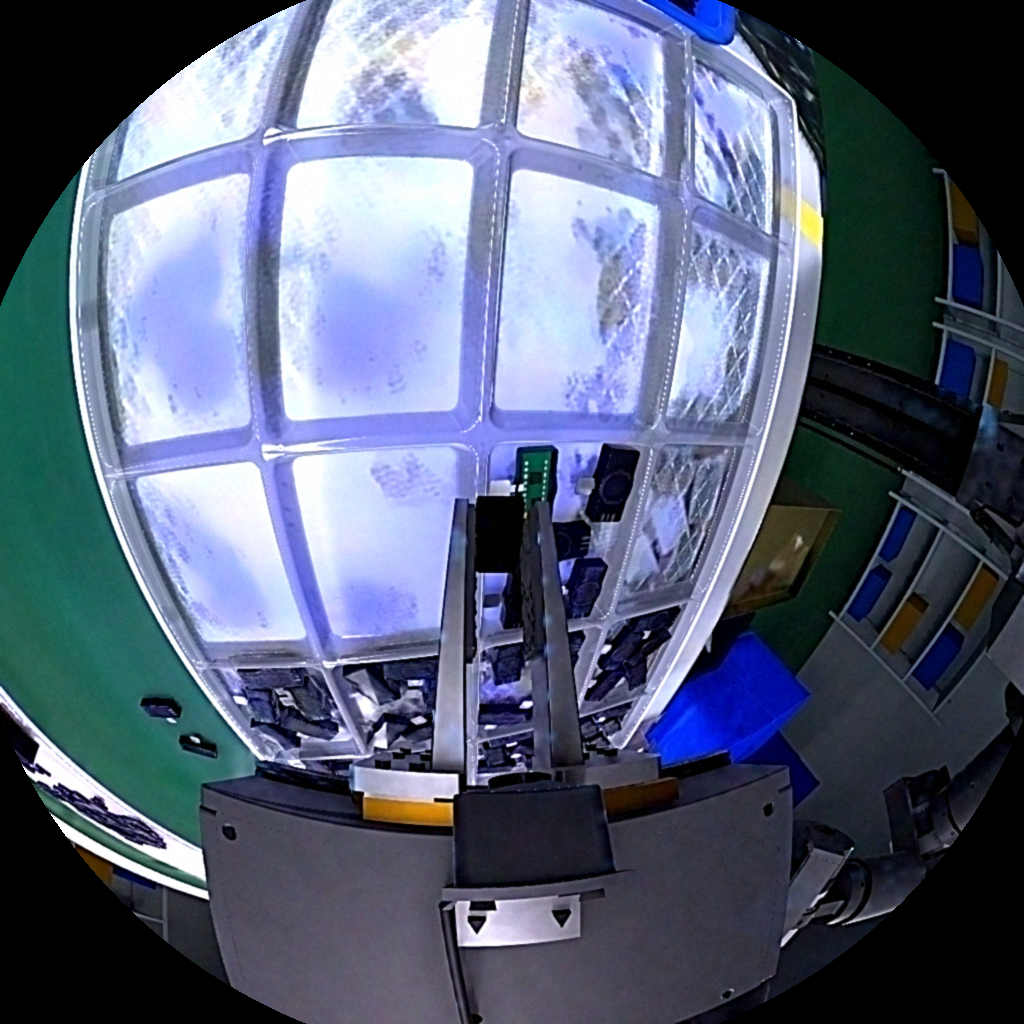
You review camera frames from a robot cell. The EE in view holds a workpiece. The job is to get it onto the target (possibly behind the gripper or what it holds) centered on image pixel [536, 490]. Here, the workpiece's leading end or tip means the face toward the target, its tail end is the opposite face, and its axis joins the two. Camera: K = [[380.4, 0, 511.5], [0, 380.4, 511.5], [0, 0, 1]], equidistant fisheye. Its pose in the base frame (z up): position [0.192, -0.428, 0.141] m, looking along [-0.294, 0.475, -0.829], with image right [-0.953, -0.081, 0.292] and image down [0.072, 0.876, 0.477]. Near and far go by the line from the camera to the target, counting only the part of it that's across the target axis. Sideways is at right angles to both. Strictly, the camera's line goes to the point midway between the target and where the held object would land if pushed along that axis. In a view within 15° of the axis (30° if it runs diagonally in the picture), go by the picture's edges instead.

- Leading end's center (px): (498, 535)
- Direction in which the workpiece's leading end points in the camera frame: [-0.06, -0.63, 0.77]
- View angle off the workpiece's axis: 43°
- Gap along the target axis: 17 mm
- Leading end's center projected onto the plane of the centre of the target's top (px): (486, 511)
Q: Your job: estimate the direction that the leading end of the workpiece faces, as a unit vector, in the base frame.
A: [-0.21, -0.18, -0.96]
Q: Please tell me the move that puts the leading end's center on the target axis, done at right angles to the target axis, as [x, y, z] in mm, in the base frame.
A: [-19.3, -7.4, 0.0]
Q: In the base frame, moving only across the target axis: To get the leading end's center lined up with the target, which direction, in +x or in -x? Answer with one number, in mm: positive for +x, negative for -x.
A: -19
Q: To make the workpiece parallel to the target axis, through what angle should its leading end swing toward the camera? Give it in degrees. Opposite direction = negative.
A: -2
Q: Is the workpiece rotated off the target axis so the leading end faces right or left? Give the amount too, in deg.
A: Right, 16°
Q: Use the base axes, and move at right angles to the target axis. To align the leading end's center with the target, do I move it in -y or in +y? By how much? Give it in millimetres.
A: -y, 7 mm
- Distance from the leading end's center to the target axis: 21 mm
